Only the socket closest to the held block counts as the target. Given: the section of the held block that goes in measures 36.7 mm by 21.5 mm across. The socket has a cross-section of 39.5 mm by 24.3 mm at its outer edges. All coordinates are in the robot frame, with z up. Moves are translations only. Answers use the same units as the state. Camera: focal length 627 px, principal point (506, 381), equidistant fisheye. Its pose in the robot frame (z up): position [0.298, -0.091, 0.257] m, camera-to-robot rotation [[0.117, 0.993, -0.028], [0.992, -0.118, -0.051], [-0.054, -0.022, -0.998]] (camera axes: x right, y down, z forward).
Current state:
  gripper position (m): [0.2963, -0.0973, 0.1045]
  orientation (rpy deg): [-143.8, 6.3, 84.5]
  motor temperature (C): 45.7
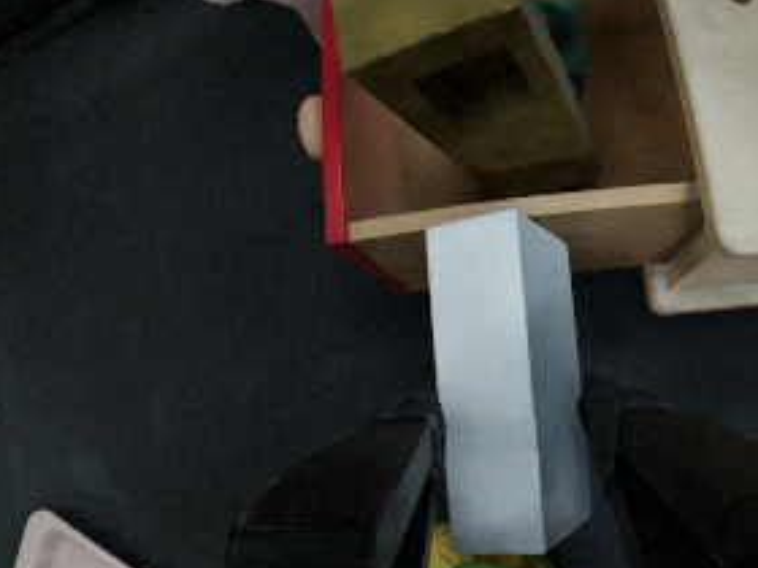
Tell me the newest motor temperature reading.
45.7 C

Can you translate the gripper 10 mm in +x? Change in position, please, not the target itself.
[0.0100, 0.0000, 0.0000]
